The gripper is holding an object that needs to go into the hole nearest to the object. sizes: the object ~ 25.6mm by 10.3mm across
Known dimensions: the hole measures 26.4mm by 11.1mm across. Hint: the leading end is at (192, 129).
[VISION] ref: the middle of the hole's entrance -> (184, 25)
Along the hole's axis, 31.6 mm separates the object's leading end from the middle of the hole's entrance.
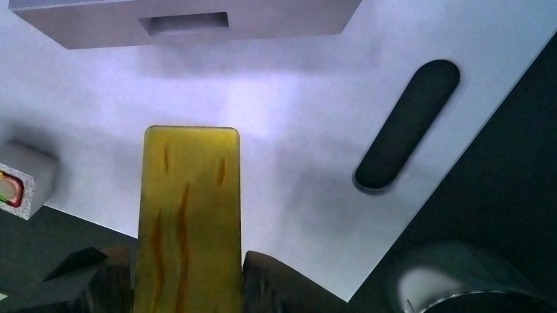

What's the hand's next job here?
Swing the object's back end 2° away from the camera, pivoting on its leading end. Twist it 14° counterclockwise, as seen from its back end. Shift the object 3.4 mm left and 1.8 mm towards the camera. Then slide it straight in.
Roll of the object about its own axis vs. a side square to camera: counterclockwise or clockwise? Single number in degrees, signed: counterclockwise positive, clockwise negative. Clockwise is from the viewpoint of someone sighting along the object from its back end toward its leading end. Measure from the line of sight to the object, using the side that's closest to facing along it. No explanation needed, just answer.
-2
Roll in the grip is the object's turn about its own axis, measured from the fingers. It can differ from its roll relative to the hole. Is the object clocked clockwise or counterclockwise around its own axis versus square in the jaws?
Clockwise
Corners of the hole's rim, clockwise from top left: (136, 18), (226, 11), (229, 31), (149, 36)
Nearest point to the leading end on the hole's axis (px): (180, 127)
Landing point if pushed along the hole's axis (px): (195, 28)
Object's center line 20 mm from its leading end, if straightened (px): (189, 201)
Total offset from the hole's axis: 3.8 mm
